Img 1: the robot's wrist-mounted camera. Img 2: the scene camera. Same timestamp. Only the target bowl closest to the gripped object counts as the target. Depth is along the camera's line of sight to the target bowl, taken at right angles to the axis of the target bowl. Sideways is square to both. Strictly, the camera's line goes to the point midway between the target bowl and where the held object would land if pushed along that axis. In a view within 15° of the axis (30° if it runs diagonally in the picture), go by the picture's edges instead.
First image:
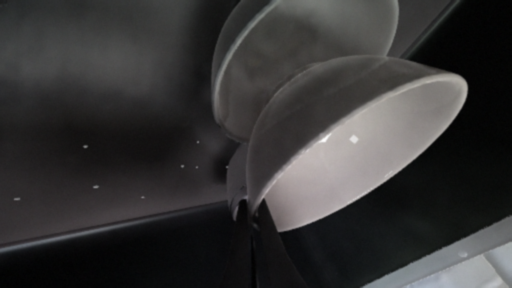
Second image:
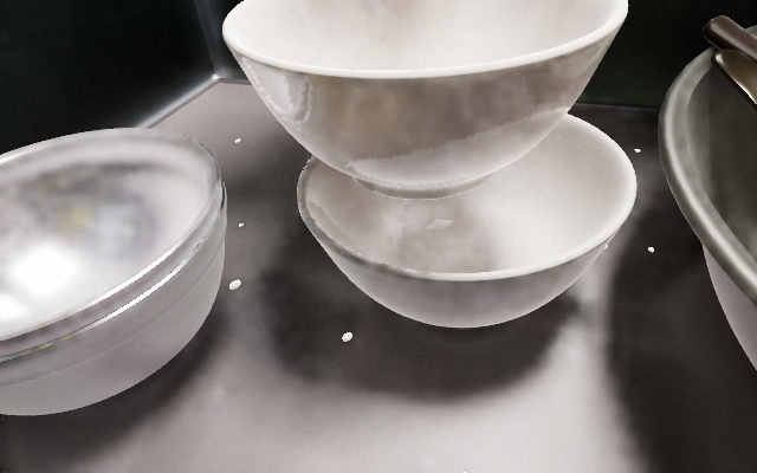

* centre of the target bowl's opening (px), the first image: (308, 80)
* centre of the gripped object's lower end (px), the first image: (301, 100)
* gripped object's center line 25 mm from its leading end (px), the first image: (324, 130)
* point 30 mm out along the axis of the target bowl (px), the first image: (339, 118)
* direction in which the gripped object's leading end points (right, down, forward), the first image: [-0.43, -0.74, 0.52]
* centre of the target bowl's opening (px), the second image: (458, 167)
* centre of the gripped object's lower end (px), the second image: (423, 159)
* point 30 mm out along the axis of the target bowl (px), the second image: (457, 85)
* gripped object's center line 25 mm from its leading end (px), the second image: (421, 91)
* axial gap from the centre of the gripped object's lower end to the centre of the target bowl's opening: 2.7 mm
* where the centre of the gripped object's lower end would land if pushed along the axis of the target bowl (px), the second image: (423, 165)
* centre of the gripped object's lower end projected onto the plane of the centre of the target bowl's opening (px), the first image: (298, 97)
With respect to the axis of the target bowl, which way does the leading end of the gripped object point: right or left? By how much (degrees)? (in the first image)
1° left
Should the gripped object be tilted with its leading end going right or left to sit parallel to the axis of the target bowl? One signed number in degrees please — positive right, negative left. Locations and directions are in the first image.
1
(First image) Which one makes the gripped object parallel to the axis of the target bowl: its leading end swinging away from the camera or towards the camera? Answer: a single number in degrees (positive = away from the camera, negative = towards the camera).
-1
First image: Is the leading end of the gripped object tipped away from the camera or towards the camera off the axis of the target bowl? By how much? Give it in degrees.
1° away
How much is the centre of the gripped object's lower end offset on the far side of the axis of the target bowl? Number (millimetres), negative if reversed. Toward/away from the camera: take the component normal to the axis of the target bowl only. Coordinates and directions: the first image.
7.2
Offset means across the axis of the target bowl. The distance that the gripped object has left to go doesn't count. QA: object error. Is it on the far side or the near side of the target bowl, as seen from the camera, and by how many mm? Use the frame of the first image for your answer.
Far side, 7.2 mm
